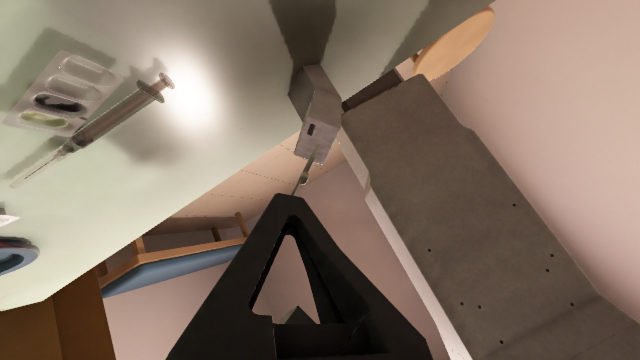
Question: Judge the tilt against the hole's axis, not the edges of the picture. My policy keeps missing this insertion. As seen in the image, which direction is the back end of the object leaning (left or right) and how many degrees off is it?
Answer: Left, 9 degrees
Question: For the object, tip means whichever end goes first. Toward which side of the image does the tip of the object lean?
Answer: Right
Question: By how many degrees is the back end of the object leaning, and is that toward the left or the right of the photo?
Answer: 9°, toward the left.
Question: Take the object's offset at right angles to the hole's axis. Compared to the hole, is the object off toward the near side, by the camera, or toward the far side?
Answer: Toward the far side, 2 mm.
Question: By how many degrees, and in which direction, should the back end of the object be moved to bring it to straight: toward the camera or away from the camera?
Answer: 3°, away from the camera
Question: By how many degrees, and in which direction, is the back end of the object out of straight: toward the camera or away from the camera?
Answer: 3°, toward the camera
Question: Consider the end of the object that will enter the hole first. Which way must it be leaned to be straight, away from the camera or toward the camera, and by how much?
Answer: Toward the camera, 3°
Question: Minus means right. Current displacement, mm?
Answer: -7 mm
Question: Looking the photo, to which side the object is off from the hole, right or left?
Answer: Right
